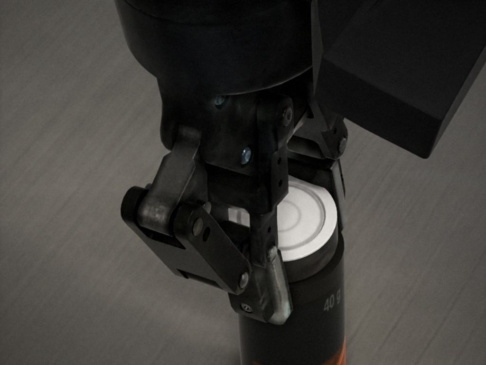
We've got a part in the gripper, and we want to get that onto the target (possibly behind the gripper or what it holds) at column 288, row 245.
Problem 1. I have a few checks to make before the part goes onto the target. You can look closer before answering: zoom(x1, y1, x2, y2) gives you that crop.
zoom(170, 150, 370, 350)
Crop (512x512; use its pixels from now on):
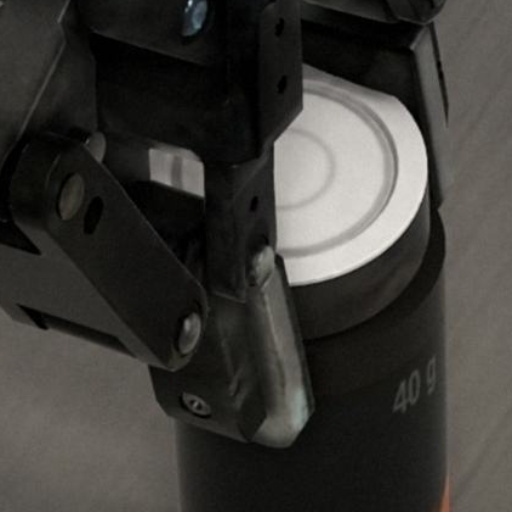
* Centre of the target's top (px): (302, 244)
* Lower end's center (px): (285, 226)
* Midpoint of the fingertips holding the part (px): (315, 308)
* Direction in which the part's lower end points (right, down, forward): [0.06, 0.65, 0.76]
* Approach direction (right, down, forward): [0.05, 0.70, 0.71]
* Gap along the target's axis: 3.2 mm
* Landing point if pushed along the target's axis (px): (286, 241)
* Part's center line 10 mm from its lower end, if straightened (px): (282, 176)
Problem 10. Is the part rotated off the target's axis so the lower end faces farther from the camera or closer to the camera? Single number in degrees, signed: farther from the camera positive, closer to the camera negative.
4
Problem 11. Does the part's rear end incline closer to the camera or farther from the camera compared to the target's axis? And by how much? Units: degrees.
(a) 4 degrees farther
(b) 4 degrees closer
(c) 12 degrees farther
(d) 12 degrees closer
b
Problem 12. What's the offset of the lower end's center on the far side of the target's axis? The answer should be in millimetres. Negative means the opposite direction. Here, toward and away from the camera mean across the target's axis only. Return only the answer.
0.8
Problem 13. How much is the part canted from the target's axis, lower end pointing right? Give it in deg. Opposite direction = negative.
1
